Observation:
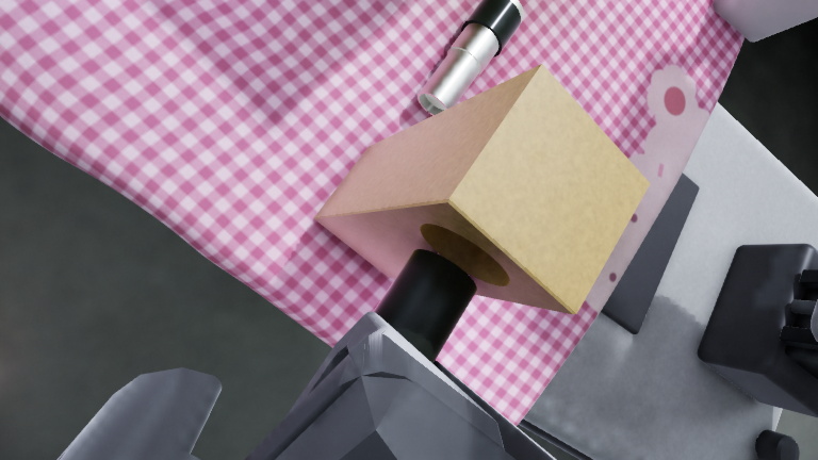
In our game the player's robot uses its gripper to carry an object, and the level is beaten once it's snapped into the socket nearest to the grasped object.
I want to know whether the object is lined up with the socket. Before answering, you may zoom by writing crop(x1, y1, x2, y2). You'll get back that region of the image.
crop(380, 210, 550, 380)
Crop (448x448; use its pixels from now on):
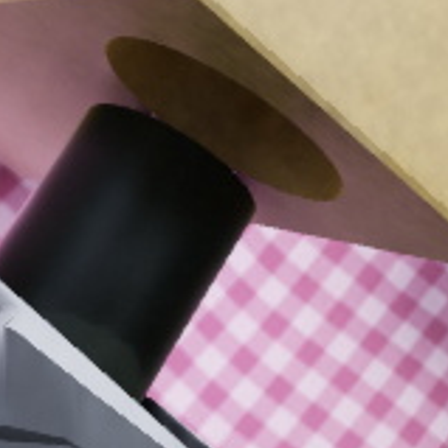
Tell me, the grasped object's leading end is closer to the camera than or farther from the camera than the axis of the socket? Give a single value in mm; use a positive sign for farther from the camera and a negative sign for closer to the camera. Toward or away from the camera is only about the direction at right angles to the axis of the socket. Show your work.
Leading end at [169, 163], socket at [220, 121]
Gap along the axis ≈ 2.0 mm
Pushed straight in, it lands at [179, 149]
Its miss has a component of 45.9 px farther from the camera
Scale that way ≈ 2.49 px/mm
Offset = 45.9 / 2.49 = 18.4 mm
So: +18.4
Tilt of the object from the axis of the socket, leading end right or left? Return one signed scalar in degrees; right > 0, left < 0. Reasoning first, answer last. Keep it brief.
Leading end at [169, 163]
20 mm back along its center line: [71, 318]
If it were straight, that would be at [66, 318]
The difference has a component of 3.5 px right
At about 9.67 px/mm, that's 3.5 / 9.67 = 0.4 mm
Its rear end leans asin(0.4 / 20) = 1° that way, so its leading end points left
So: -1
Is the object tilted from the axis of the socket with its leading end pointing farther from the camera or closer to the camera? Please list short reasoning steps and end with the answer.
If it were straight, the object would be seen about 77° from end-on
It's seen about 71° from end-on
Its rear end leans 77 - 71 = 6° closer to the camera, so its leading end points farther from the camera
So: farther
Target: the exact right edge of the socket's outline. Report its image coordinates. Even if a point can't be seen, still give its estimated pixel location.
[338, 197]
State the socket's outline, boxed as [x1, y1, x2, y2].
[105, 36, 343, 200]
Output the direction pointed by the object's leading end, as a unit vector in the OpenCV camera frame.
[0.53, -0.77, 0.35]
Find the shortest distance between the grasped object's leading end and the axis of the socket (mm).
18.5 mm
